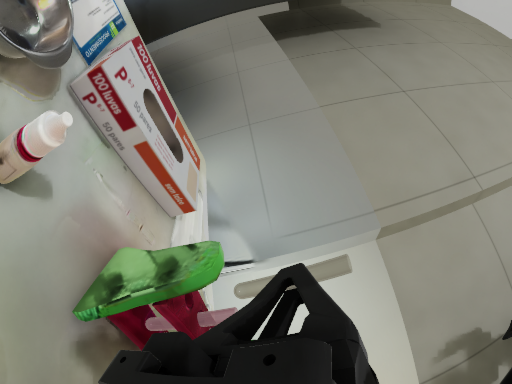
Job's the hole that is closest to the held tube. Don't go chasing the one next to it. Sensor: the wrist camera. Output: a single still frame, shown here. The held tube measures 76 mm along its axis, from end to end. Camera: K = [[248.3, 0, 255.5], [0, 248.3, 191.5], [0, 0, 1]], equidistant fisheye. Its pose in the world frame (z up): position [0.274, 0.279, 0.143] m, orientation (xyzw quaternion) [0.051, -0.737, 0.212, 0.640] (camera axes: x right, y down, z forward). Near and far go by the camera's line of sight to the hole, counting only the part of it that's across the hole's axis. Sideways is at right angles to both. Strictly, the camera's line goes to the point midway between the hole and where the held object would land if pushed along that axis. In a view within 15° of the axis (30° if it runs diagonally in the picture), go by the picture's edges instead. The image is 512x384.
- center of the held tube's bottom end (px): (235, 292)

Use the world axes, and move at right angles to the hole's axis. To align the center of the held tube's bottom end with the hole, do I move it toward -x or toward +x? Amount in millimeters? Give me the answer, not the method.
4.8 mm +x

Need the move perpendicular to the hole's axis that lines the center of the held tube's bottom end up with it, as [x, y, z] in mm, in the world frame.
[4.8, -0.1, 0.0]
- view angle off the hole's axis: 65°
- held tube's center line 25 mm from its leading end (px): (268, 285)

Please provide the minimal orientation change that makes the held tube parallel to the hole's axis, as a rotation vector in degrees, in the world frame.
[-1, -19, 0]
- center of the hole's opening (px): (189, 299)

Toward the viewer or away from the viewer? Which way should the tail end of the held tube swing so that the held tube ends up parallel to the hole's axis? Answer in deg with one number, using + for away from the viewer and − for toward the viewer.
19

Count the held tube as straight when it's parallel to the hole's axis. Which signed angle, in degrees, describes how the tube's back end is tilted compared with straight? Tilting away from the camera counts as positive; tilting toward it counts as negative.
-19°
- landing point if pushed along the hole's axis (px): (192, 298)

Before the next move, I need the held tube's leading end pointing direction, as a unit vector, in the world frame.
[-0.33, 0.01, -0.94]

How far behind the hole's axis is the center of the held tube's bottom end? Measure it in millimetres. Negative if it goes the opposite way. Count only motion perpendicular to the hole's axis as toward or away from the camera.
4.8

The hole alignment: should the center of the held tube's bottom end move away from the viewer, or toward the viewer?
toward
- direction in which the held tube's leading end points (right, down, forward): [-0.85, 0.36, 0.39]
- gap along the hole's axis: 31.3 mm
